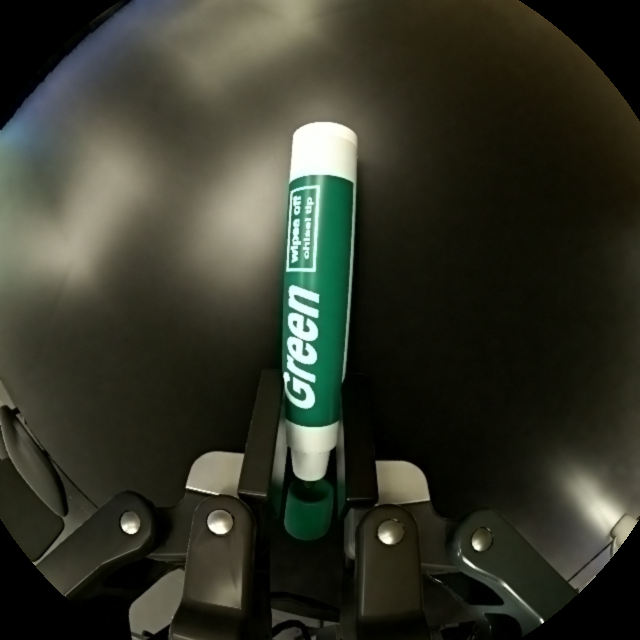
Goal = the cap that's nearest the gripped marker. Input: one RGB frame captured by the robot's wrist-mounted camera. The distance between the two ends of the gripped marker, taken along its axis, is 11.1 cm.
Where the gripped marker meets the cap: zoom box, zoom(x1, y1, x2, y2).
zoom(220, 370, 390, 540)
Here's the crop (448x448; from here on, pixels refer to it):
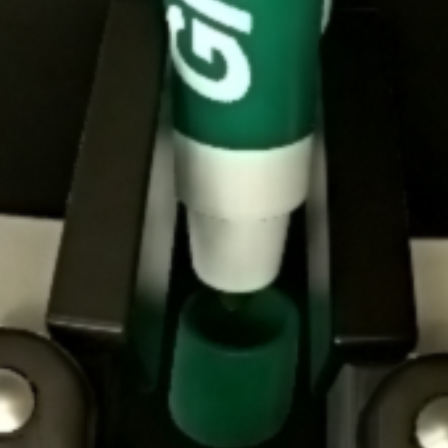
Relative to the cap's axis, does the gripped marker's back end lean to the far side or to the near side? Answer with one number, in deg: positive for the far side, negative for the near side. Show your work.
If it were straight, the gripped marker would be seen about 45° from end-on
It's seen about 45° from end-on
Its back end leans 45 - 45 = 0°
Answer: 0
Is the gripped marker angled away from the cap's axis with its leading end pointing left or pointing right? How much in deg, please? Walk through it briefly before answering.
Leading end at [234, 303]
30 mm back along its center line: [242, 115]
If it were straight, that would be at [239, 116]
The difference has a component of 2.4 px right
At about 8.89 px/mm, that's 2.4 / 8.89 = 0.3 mm
Its back end leans asin(0.3 / 30) = 1° that way, so its leading end points left
Answer: 1° left
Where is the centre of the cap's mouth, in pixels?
[240, 314]
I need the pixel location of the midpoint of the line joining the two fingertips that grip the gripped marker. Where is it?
[245, 56]
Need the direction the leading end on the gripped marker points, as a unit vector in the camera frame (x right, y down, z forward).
[-0.05, 0.99, 0.14]
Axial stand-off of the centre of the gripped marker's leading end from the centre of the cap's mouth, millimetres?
2.7 mm
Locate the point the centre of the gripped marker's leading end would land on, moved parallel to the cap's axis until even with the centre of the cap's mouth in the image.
[234, 316]
